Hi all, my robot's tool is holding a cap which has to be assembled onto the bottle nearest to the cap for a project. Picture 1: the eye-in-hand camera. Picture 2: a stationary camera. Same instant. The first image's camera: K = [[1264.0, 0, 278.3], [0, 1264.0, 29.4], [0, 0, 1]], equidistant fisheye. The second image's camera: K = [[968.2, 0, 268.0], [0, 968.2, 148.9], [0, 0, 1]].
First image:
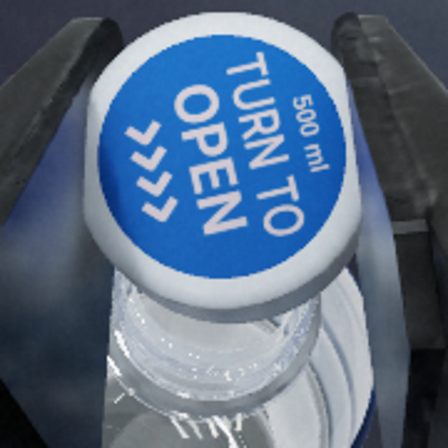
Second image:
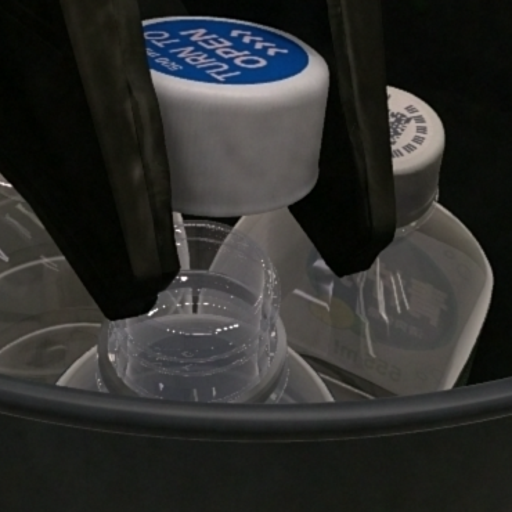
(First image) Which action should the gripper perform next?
Swing the cap's upper end 6° right and 13° away from the camera, pivoting on its lower end. Shift the cap 2.2 mm towards the camera. Then push it straight on.
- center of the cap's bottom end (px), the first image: (231, 183)
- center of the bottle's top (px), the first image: (218, 268)
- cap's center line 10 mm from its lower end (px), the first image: (225, 166)
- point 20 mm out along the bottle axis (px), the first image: (231, 216)
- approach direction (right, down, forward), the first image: [-0.12, 0.47, 0.88]
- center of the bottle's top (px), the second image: (194, 272)
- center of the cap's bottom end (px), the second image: (206, 161)
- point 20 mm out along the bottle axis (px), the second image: (197, 175)
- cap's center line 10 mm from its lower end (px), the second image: (212, 94)
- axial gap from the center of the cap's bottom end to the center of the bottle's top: 24.3 mm
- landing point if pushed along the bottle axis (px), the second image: (202, 282)
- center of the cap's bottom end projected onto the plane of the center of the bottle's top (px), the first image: (216, 250)
